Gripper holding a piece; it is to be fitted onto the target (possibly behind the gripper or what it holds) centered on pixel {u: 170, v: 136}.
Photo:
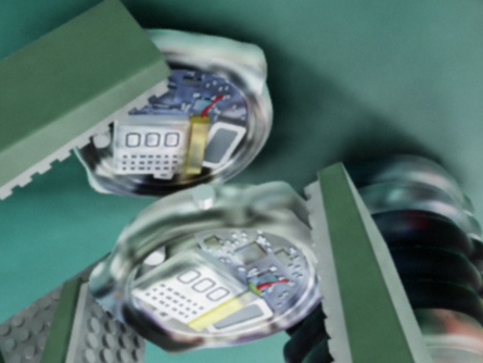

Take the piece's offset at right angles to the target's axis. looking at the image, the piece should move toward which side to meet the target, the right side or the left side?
the left side
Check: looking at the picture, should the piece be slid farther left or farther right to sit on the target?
Farther left
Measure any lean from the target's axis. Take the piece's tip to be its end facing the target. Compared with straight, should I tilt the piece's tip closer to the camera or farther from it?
Closer to the camera.
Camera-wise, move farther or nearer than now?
Nearer
